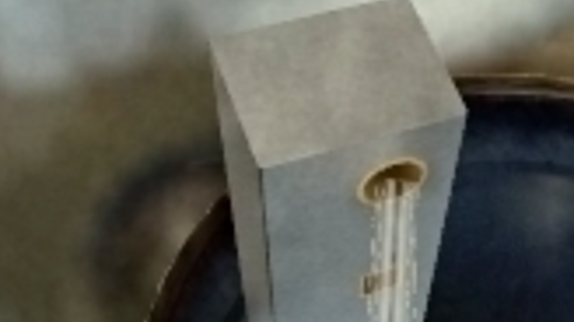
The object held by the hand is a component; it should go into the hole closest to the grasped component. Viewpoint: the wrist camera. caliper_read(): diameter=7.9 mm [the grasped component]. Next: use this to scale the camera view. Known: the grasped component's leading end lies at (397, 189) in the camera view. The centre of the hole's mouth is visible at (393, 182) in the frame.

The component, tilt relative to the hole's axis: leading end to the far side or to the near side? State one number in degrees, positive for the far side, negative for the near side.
6
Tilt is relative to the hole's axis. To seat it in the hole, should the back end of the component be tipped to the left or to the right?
right
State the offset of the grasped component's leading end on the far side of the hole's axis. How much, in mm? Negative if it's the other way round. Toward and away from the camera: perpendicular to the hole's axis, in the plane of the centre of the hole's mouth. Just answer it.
-0.4
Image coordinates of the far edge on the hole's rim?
(399, 196)
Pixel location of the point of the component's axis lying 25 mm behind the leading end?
(391, 310)
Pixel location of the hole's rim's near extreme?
(386, 167)
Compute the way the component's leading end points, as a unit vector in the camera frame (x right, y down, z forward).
[0.02, -0.90, 0.44]
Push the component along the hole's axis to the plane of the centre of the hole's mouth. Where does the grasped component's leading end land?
(393, 181)
